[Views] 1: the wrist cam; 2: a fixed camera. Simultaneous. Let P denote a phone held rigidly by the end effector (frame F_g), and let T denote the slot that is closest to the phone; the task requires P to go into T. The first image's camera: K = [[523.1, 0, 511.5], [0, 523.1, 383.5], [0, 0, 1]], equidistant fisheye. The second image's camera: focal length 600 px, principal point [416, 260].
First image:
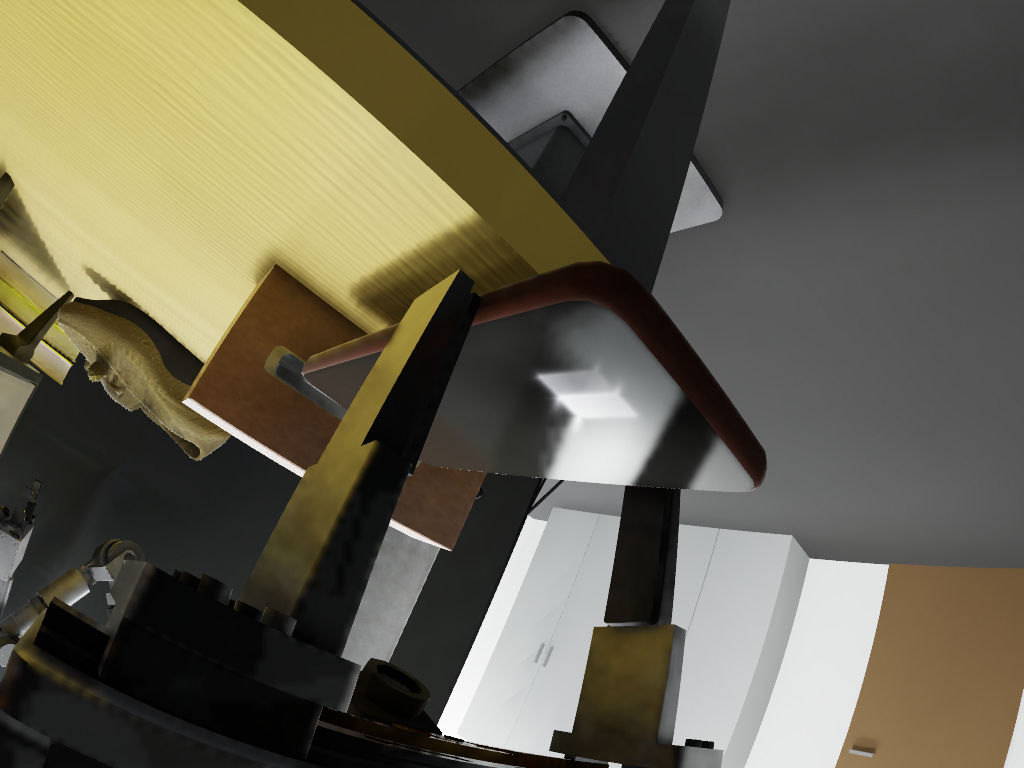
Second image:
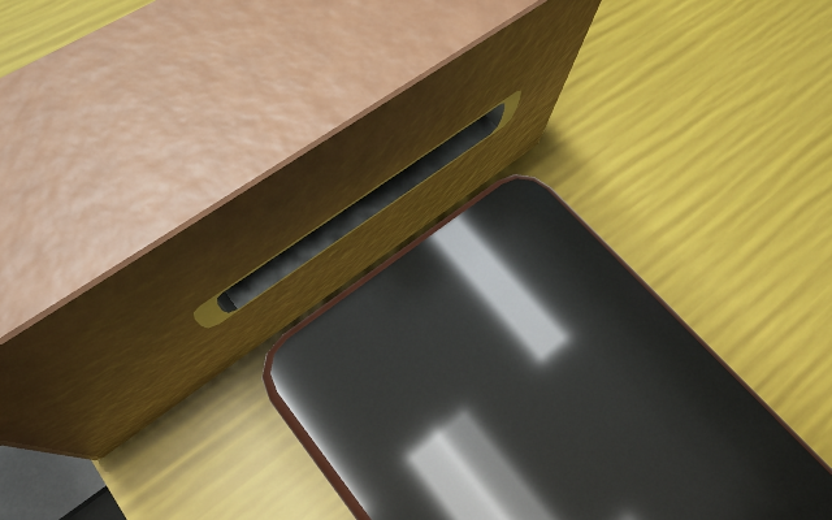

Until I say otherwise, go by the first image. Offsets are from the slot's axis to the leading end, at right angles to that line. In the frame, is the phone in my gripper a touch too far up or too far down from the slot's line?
down
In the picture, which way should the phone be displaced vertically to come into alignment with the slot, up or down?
Up
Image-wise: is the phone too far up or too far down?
Too far down
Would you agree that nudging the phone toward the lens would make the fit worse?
No
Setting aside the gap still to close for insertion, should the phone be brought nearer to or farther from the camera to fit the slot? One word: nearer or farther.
nearer
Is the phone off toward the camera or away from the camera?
away from the camera
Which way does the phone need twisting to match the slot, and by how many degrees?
Counterclockwise, 2°
